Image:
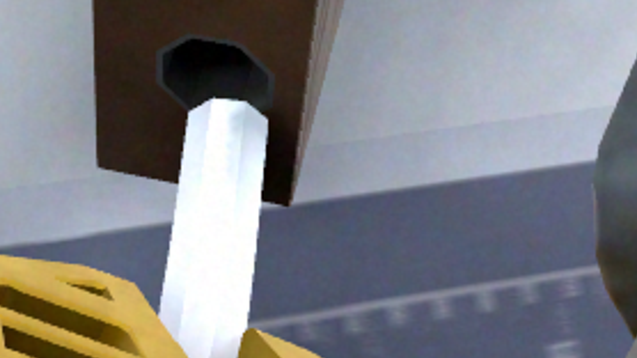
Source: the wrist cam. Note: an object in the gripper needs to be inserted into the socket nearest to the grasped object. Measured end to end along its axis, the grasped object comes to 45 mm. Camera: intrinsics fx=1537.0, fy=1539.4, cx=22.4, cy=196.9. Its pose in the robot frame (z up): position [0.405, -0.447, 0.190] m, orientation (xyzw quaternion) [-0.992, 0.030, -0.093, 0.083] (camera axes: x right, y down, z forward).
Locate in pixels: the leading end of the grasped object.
(228, 126)

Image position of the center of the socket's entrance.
(214, 79)

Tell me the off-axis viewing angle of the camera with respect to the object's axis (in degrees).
50 degrees

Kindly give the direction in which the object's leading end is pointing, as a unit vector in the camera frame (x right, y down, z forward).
[0.21, -0.78, 0.59]

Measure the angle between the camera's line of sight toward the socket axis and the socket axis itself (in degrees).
48 degrees

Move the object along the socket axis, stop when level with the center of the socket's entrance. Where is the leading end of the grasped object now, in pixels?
(237, 96)

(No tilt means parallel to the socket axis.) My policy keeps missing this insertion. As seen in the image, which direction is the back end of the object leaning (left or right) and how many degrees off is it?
Right, 6 degrees

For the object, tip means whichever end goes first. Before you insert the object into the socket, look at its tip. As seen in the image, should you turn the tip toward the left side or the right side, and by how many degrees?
The right side, 6 degrees

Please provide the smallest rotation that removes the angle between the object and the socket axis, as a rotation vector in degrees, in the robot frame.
[0, -3, -5]

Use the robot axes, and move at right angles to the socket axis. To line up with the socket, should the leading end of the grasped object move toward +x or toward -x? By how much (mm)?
-x, 2.4 mm

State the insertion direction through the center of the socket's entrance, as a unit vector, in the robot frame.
[0.44, 0.81, -0.38]

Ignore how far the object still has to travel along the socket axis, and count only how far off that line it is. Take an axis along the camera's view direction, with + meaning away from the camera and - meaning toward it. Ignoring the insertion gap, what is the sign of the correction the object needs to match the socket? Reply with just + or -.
-

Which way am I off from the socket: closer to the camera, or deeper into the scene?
Deeper into the scene.

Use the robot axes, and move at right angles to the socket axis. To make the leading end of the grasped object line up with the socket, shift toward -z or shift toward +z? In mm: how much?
+z, 0.7 mm

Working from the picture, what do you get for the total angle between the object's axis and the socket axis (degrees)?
6 degrees
